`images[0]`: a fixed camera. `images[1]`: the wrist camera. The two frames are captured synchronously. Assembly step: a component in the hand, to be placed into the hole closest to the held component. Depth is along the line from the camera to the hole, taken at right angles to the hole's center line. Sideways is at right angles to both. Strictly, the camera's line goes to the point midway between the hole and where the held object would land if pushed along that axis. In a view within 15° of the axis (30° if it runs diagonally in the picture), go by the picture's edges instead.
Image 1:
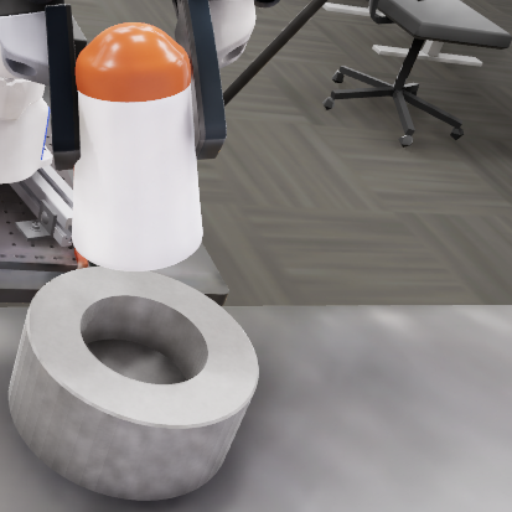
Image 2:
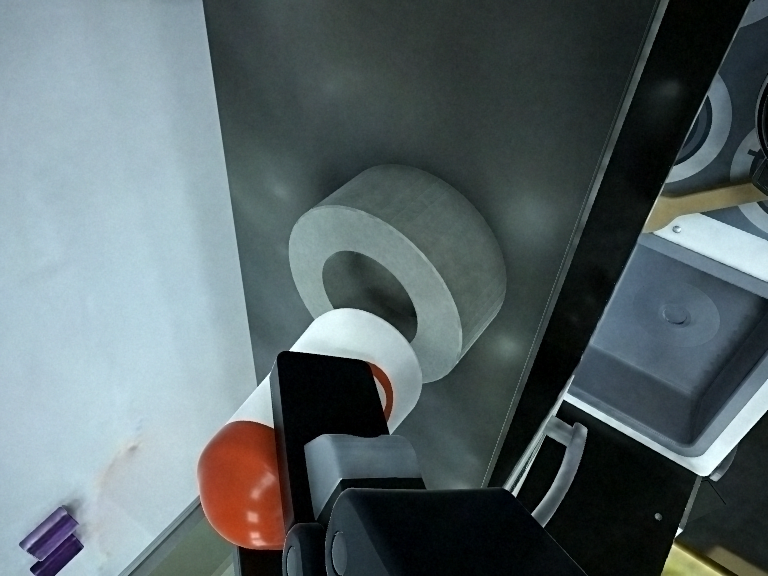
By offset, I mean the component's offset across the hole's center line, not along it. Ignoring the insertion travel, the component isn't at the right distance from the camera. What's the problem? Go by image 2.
It's too close to the camera.

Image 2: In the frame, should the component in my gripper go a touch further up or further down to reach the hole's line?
up

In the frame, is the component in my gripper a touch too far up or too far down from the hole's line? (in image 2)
down

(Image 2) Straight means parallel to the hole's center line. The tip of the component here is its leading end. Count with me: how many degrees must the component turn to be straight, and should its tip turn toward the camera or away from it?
16 degrees, toward the camera.
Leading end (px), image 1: [137, 240]
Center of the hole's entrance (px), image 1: [144, 337]
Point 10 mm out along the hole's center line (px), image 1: [153, 309]
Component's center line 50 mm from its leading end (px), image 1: [132, 65]
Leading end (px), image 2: [363, 363]
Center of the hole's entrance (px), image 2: [368, 301]
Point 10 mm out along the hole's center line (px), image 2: [348, 320]
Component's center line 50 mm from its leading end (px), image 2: [257, 490]
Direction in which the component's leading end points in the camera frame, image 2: [0.42, -0.43, 0.80]
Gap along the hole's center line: 22.3 mm
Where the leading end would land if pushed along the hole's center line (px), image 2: [408, 316]
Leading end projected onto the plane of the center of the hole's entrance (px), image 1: [117, 302]
